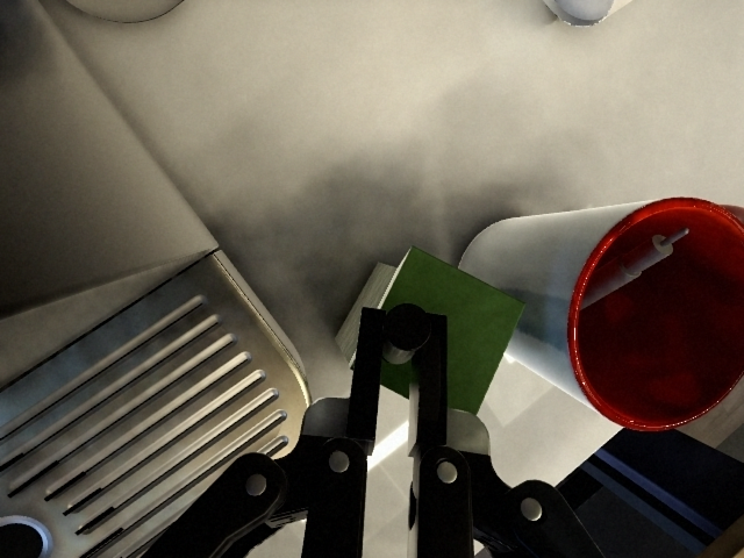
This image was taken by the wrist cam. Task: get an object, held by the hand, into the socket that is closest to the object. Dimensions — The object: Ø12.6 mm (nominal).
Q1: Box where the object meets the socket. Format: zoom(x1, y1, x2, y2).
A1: zoom(330, 290, 450, 410)
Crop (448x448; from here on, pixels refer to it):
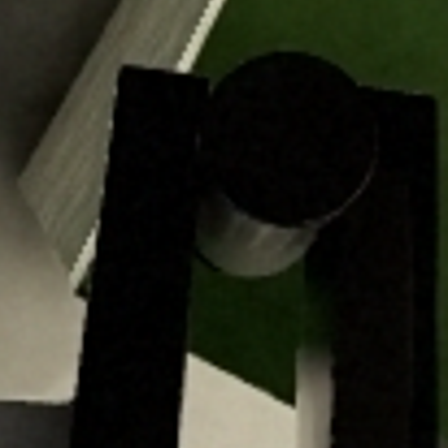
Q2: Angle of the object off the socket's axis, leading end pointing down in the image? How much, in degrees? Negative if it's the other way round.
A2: 7
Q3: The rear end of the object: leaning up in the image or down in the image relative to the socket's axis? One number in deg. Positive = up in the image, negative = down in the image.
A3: 7
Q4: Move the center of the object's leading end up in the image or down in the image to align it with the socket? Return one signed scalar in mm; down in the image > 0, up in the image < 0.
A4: 0
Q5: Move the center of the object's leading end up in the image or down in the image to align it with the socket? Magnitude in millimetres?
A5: 0 mm
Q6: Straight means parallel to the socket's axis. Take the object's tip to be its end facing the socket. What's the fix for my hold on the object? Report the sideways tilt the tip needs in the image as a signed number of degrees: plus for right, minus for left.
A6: -3°
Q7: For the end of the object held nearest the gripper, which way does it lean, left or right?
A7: left
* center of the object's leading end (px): [250, 210]
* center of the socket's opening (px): [248, 206]
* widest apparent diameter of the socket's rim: 144 px
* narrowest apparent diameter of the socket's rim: 141 px
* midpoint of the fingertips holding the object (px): [266, 142]
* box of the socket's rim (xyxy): [177, 135, 318, 278]
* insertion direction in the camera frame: [-0.06, 0.15, 0.99]
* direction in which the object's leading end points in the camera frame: [-0.01, 0.27, 0.96]
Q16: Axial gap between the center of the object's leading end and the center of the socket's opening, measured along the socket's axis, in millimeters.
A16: Can't tell exactly from nearly end-on: roughly 0 to 4 mm. A look from the side would settle it.
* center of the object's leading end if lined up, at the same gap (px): [250, 206]
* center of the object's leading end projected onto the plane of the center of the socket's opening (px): [249, 210]
